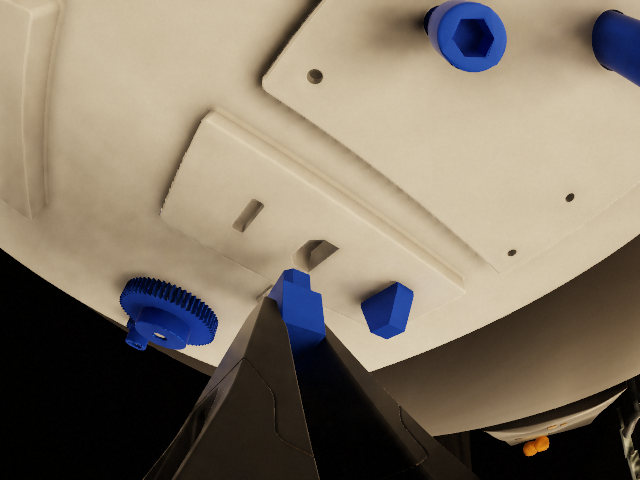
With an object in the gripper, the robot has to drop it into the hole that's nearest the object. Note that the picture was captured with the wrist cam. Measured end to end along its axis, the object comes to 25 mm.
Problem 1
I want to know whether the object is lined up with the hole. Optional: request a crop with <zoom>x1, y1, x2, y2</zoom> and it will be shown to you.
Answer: <zoom>210, 210, 380, 380</zoom>
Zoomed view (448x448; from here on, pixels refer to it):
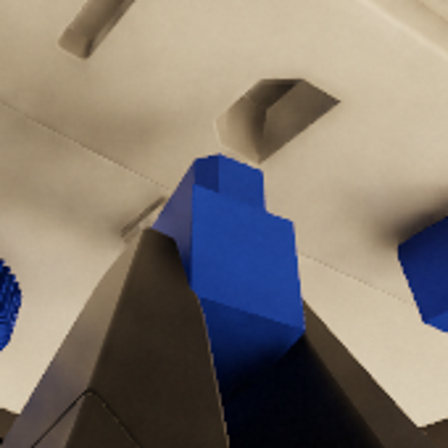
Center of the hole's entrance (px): [268, 119]
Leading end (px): [202, 205]
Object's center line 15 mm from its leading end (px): [201, 296]
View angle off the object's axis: 42°
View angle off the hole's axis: 50°
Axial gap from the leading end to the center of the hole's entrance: 14.9 mm
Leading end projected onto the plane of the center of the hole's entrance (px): [219, 115]
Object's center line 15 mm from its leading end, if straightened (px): [181, 311]
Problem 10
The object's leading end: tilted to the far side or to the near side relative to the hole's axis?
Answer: Far side
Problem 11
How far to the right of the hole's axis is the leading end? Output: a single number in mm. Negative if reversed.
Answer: -6.5
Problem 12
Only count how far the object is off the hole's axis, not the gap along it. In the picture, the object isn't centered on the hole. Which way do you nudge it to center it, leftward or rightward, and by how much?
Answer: Rightward, 6.5 mm
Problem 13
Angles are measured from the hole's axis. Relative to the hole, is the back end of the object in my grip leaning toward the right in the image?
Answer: Yes
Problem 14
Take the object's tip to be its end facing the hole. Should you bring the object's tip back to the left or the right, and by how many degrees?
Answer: The right, 7°
